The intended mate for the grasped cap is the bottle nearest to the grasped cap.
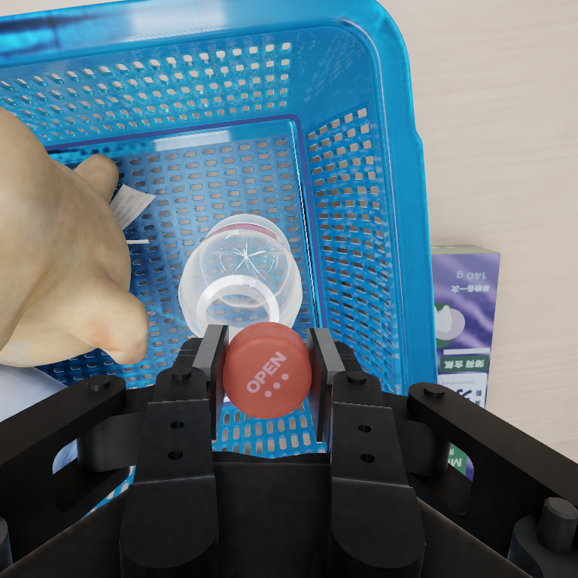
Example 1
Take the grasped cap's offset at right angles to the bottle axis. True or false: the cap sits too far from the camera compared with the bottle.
True
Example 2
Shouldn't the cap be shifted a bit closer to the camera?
Yes
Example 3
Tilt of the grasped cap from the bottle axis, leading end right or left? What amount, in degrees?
Right, 1°
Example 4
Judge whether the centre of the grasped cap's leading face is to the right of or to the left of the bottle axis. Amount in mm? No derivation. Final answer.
Right, 11.4 mm
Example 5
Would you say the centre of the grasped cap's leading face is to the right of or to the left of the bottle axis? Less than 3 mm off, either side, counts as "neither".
Right
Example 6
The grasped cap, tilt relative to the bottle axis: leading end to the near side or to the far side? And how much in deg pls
Far side, 1°
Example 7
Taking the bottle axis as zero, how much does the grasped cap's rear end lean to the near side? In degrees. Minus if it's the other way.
1
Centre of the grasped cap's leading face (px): [267, 361]
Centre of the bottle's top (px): [237, 316]
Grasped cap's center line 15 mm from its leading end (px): [267, 379]
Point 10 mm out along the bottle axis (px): [236, 324]
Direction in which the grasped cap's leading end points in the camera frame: [-0.05, -0.21, 0.98]
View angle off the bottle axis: 17°
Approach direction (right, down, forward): [-0.07, -0.23, 0.97]
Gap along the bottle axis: 22.3 mm
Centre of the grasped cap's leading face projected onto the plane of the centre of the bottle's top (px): [266, 339]
